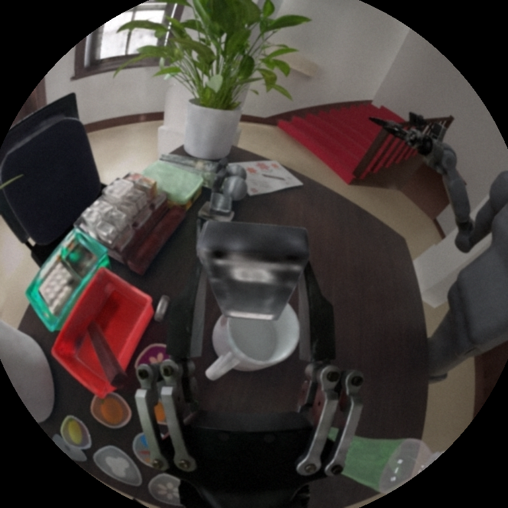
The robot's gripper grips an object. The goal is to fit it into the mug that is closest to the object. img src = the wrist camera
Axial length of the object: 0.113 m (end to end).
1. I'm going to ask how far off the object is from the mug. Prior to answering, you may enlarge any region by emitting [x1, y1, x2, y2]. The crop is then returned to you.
[130, 90, 420, 380]
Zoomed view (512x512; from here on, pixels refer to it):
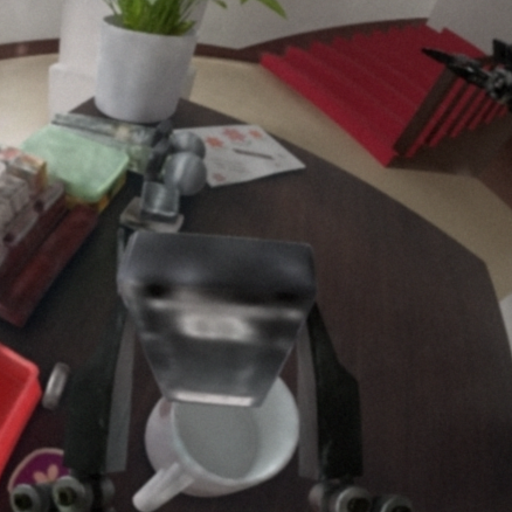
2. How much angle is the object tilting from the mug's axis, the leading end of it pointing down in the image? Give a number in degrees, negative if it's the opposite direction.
1
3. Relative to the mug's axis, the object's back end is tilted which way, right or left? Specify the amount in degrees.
left, 16°
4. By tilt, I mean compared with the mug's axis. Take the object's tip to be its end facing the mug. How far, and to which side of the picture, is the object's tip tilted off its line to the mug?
16° to the right
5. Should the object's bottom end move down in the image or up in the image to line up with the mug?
down
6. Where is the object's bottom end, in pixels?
(214, 391)
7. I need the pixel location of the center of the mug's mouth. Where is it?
(239, 418)
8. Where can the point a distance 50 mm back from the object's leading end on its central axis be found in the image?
(215, 355)
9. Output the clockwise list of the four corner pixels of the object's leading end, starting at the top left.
(170, 372), (262, 380), (261, 410), (165, 401)
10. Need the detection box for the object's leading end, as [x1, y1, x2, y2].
[165, 372, 262, 410]
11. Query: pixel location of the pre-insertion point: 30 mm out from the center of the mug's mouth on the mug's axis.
(259, 405)
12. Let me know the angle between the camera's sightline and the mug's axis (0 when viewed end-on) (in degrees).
24°
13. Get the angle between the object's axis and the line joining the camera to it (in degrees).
18°
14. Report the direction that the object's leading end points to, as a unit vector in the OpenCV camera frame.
[-0.02, 0.58, 0.82]
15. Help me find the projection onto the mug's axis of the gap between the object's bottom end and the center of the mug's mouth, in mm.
15 mm
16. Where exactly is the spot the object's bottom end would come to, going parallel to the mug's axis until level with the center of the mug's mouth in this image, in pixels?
(207, 399)
